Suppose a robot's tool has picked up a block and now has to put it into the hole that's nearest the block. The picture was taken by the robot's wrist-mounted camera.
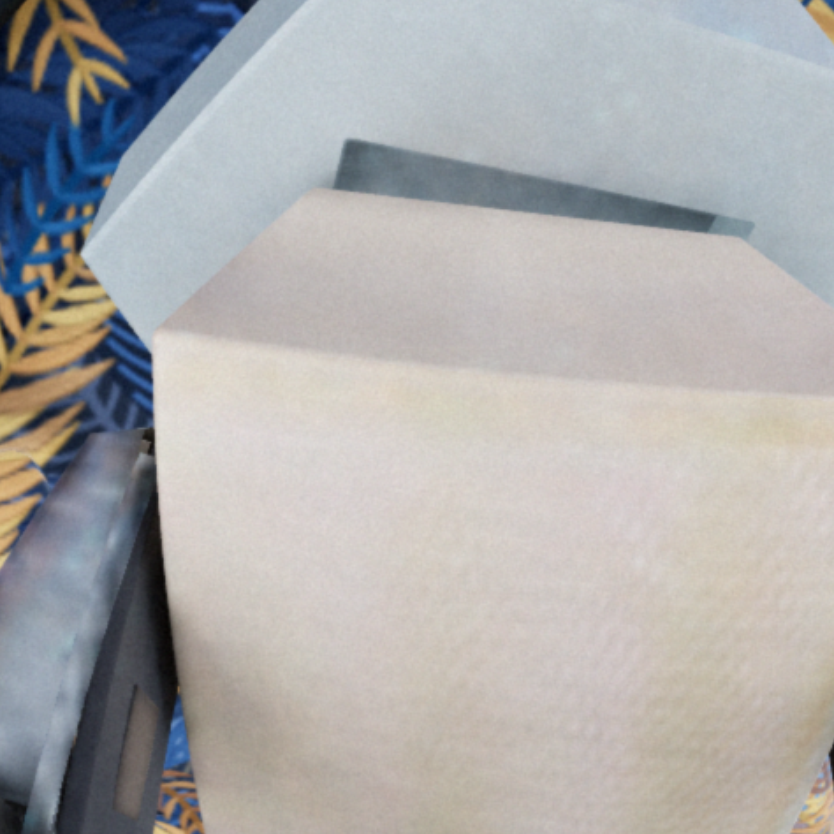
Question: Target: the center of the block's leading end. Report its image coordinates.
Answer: [503, 416]
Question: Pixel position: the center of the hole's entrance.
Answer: [500, 332]
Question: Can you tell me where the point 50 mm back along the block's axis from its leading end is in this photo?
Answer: [524, 646]
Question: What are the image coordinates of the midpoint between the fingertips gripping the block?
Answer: [529, 473]
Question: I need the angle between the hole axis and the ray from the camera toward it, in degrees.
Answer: 48 degrees
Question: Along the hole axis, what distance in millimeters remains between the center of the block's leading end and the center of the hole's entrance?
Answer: 17.2 mm
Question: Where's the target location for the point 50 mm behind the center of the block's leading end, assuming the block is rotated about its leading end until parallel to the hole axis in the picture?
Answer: [544, 764]
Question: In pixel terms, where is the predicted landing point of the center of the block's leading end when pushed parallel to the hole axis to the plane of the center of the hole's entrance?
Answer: [495, 328]
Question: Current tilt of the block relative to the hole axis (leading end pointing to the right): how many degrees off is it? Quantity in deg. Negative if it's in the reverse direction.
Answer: 0
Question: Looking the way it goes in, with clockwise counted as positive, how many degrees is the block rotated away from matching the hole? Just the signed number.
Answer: -9
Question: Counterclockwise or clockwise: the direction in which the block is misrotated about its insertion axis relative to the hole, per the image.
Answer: counterclockwise
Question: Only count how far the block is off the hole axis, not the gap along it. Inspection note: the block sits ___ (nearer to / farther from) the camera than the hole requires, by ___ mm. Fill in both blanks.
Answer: Nearer to, 1.1 mm
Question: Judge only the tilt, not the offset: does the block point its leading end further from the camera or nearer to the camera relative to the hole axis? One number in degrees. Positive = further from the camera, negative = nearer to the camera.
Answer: +29
